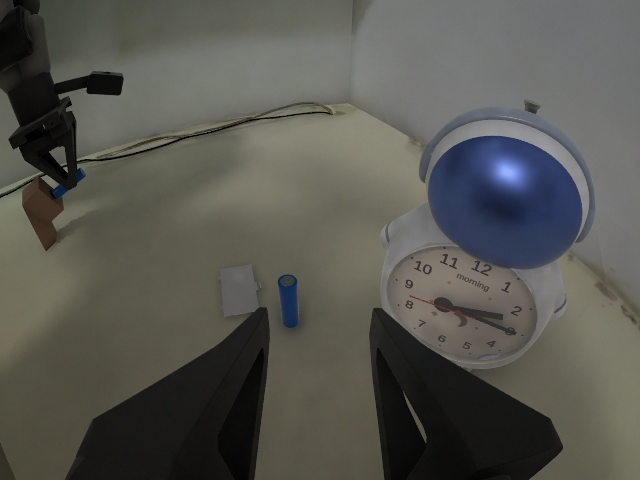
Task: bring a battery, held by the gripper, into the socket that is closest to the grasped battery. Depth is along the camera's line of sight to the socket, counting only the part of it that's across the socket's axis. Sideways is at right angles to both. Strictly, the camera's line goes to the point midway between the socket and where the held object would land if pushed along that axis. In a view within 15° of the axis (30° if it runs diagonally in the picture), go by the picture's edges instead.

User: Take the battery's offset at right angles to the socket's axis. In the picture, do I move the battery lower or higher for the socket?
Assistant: Move it higher in the picture.

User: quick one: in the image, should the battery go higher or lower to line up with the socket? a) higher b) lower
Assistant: a
